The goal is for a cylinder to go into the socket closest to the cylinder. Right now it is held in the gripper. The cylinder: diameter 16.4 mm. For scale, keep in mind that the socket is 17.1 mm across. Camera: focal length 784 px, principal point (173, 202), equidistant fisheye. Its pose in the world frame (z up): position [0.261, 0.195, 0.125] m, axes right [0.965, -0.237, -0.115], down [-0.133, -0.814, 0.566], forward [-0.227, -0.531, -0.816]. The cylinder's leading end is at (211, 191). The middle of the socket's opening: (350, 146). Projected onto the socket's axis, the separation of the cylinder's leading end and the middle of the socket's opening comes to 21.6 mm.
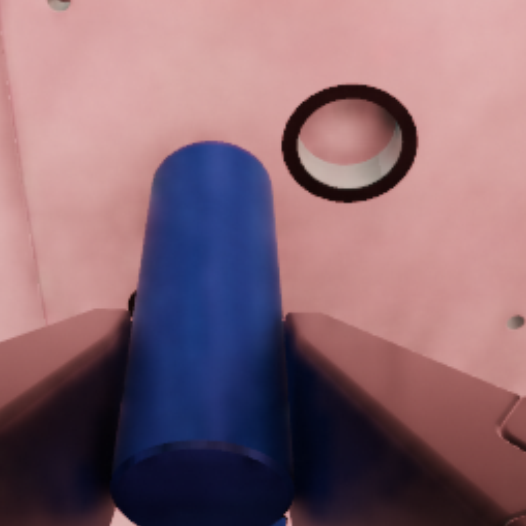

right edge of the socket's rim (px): (402, 145)
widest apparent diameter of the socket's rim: 106 px
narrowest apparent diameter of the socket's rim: 91 px
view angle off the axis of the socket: 31°
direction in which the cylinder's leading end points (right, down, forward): [0.05, -0.57, 0.82]
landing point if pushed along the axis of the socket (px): (221, 115)
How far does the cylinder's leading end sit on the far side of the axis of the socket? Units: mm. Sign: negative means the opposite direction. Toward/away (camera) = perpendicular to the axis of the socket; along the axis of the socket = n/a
-5.8
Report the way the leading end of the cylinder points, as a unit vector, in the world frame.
[-0.06, 0.01, -1.00]
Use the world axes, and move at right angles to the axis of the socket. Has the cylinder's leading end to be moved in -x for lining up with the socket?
no
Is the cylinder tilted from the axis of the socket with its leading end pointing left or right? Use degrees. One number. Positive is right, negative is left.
-3
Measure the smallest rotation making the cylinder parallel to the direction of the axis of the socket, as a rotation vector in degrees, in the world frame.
[-1, -3, 0]
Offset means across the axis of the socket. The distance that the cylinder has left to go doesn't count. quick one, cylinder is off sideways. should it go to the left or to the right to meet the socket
to the right
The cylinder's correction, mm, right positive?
20.4 mm
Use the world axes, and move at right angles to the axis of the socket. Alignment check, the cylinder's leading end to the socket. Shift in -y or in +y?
-y
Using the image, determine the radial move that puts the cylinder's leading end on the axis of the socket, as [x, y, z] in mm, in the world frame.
[19.3, -8.9, 0.0]
